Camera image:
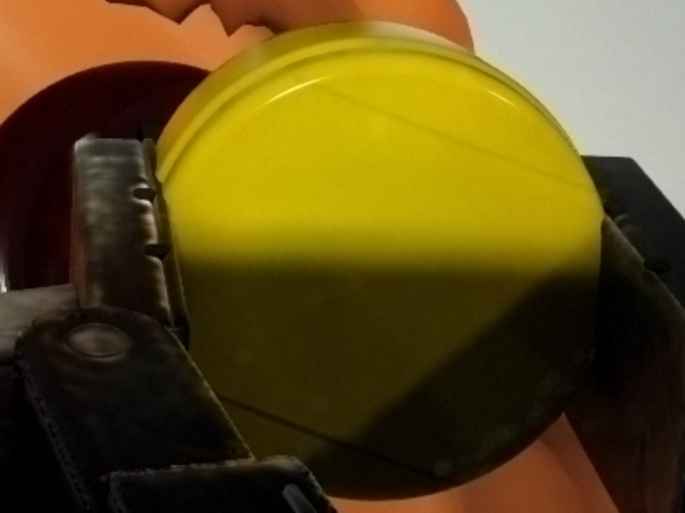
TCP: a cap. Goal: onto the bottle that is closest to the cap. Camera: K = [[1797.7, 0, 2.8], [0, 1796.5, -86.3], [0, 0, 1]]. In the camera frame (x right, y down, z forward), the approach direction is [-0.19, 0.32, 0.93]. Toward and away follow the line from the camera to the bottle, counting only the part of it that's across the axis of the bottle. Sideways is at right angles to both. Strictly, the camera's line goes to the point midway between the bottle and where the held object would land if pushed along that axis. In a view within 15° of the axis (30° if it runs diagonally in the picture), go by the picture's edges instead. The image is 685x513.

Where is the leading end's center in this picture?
(351, 231)

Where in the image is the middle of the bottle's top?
(225, 232)

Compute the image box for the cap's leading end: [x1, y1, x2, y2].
[137, 20, 566, 434]

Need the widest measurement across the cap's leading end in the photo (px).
433 px

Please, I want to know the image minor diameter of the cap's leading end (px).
412 px

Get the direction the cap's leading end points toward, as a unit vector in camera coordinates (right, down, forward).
[0.02, -0.14, 0.99]

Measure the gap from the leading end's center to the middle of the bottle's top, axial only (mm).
22.1 mm

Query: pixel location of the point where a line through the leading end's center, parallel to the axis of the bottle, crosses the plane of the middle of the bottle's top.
(273, 264)

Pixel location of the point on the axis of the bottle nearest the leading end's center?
(297, 194)

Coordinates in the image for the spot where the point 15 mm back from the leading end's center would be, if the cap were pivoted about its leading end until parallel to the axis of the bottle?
(416, 202)

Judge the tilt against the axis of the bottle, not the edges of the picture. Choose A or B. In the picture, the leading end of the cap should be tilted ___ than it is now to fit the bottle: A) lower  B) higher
A

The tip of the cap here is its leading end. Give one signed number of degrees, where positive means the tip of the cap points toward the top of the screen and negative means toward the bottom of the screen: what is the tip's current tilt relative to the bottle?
19

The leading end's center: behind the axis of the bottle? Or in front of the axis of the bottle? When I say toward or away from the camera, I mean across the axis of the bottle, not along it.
Behind

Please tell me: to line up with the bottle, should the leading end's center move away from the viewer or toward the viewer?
Toward

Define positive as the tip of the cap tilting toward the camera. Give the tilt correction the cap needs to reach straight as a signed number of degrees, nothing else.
23
